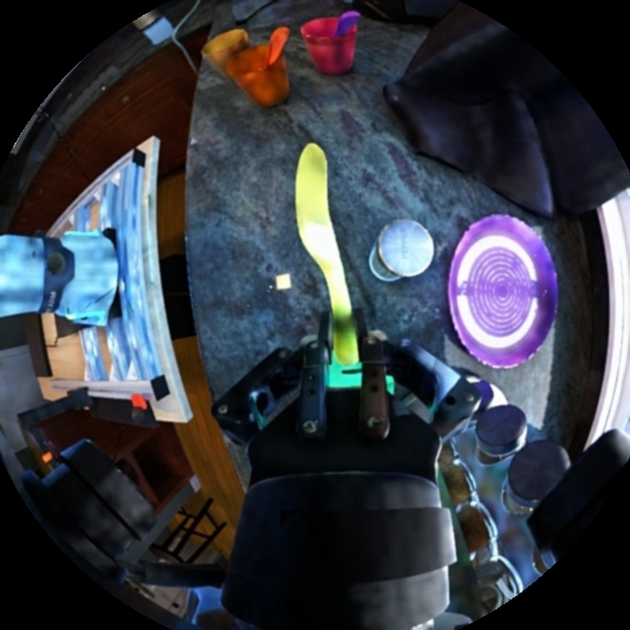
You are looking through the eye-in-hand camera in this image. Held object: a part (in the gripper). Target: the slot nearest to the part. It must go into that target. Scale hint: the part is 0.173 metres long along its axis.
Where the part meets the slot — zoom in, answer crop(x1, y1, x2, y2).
crop(280, 290, 390, 400)
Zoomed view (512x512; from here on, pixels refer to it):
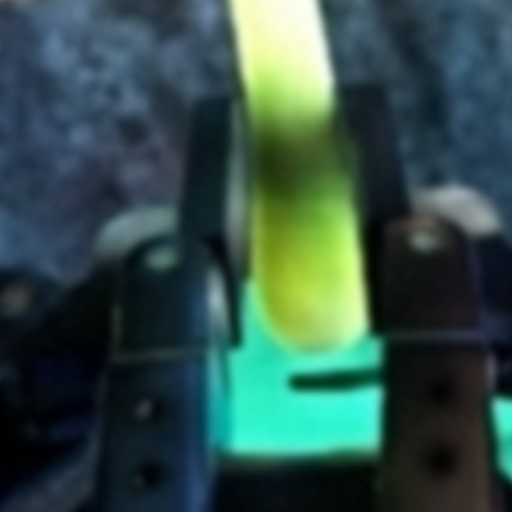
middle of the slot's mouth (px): [344, 380]
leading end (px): [323, 348]
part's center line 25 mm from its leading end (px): [306, 254]
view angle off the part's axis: 42°
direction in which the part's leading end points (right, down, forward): [0.22, 0.79, 0.57]
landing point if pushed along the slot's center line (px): [328, 395]
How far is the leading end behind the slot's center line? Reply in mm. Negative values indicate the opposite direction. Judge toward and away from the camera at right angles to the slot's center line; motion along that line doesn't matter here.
-3.3
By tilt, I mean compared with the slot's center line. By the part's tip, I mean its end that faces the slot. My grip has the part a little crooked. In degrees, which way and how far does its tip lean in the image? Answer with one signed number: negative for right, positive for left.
-2°
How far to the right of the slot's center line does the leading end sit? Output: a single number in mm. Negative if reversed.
-3.5
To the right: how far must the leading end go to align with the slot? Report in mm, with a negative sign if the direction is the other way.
3.5
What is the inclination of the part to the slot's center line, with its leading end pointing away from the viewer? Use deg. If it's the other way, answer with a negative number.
1
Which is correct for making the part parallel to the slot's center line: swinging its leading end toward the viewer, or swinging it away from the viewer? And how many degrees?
1° toward
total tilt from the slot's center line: 3°
